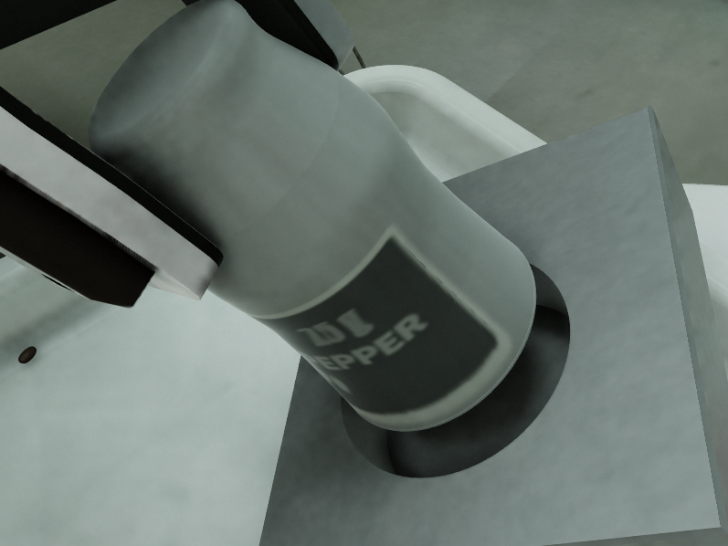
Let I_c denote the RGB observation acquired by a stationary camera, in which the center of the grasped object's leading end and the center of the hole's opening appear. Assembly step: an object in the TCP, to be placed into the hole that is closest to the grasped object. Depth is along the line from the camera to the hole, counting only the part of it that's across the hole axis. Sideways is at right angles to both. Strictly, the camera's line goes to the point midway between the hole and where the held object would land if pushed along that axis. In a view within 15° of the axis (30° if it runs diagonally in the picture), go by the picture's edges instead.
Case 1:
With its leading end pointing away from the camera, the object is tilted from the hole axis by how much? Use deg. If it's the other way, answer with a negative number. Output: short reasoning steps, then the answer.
If it were straight, the object would be seen about 47° from end-on
It's seen about 46° from end-on
Its back end leans 47 - 46 = 1° toward the camera, so its leading end points away from the camera
Final answer: 1
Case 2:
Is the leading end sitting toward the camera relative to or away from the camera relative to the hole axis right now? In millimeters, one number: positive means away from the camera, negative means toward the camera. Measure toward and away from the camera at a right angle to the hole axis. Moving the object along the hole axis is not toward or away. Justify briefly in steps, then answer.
Leading end at (431, 324), hole at (447, 356)
Gap along the axis ≈ 2.3 mm
Pushed straight in, it lands at (436, 330)
Its miss has a component of 26.8 px away from the camera
Scale that way ≈ 3.63 px/mm
Offset = 26.8 / 3.63 = 7.4 mm
Final answer: 7.4
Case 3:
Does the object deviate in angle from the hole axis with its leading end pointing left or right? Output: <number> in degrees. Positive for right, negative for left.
4
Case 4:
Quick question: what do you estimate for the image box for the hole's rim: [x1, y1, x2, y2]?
[341, 255, 570, 477]
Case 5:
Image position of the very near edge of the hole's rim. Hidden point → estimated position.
(518, 436)
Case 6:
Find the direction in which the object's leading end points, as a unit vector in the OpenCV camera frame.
[0.54, 0.51, 0.67]
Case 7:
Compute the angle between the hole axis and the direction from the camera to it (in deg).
44°
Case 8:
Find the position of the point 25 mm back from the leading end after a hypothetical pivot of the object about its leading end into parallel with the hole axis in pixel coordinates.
(361, 245)
